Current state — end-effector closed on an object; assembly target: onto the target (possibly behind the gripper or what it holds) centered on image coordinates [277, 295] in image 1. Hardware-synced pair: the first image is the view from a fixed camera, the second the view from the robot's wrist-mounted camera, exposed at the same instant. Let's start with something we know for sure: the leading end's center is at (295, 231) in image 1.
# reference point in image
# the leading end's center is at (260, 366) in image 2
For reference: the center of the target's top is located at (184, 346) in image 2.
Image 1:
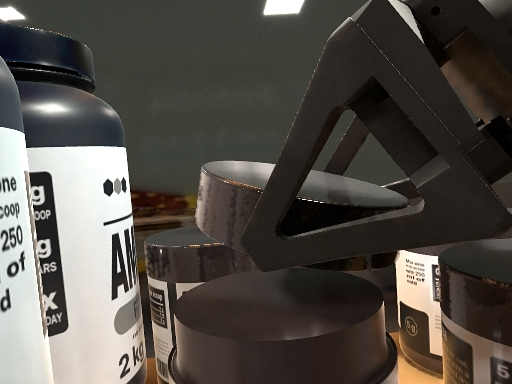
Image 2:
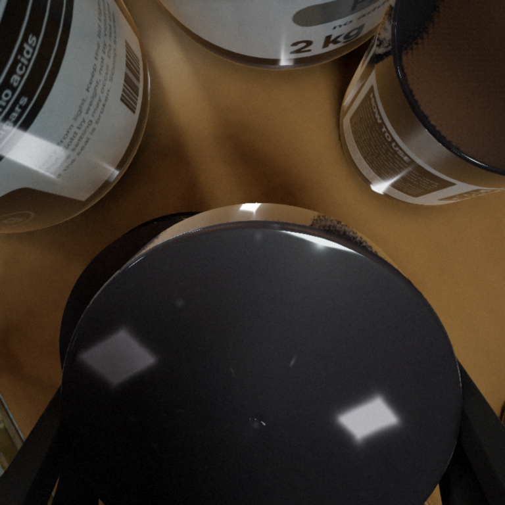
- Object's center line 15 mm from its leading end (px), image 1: (300, 199)
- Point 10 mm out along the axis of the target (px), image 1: (275, 271)
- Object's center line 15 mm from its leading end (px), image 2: (259, 397)
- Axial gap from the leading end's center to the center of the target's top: 22 mm
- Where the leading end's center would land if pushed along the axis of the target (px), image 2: (261, 349)
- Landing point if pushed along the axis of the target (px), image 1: (298, 277)
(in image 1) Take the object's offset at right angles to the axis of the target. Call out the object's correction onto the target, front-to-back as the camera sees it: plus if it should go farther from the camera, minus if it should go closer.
-23 mm
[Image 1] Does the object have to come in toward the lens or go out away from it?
in
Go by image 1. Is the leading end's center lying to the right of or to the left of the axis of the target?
Right
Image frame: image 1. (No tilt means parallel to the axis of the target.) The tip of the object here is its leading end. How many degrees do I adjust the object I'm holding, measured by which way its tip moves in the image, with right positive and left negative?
13°
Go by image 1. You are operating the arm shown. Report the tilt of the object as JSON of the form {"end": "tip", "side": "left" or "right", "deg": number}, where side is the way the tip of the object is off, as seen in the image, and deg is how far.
{"end": "tip", "side": "left", "deg": 13}
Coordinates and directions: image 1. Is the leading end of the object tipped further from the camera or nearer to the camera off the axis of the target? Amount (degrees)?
5° further
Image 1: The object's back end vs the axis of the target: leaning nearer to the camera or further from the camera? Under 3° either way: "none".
Nearer
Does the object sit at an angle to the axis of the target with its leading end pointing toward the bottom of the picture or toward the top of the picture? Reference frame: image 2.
Up
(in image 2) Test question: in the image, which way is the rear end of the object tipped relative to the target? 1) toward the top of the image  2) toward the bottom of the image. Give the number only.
2
